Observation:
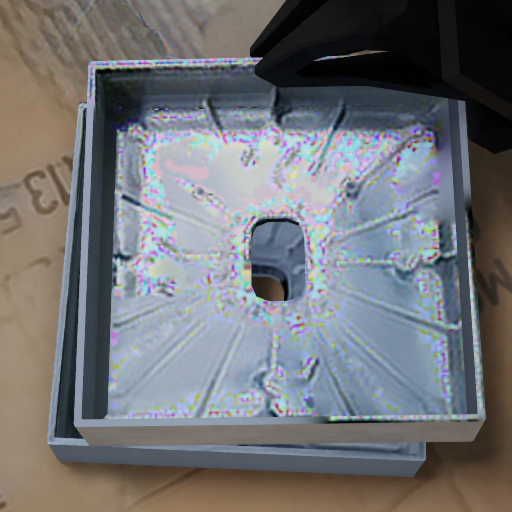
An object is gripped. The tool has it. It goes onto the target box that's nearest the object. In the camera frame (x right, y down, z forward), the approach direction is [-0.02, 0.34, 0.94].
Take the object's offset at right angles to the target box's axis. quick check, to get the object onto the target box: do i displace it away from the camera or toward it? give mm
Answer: toward the camera, 2 mm

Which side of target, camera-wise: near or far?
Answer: Far.

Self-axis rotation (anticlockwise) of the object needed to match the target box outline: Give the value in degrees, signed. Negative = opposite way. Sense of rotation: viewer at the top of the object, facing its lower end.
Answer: -3

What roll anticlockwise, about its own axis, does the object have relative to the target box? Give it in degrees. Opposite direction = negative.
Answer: +3

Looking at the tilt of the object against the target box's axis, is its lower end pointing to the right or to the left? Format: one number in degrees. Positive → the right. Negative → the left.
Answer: +4

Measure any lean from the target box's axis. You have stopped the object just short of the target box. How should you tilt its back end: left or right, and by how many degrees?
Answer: Right, 4°

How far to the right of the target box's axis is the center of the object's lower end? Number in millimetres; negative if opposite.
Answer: +12

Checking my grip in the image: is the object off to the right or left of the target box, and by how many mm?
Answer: Right, 12 mm
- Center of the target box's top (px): [244, 273]
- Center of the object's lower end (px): [278, 262]
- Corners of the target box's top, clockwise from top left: [78, 100], [426, 116], [427, 462], [45, 445]
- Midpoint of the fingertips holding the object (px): [263, 68]
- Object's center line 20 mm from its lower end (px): [276, 243]
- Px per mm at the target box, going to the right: 2.8
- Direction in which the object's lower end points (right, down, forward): [0.04, 0.34, 0.94]
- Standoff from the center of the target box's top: 8 mm
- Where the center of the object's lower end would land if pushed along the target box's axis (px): [277, 270]
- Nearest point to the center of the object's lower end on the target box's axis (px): [245, 265]
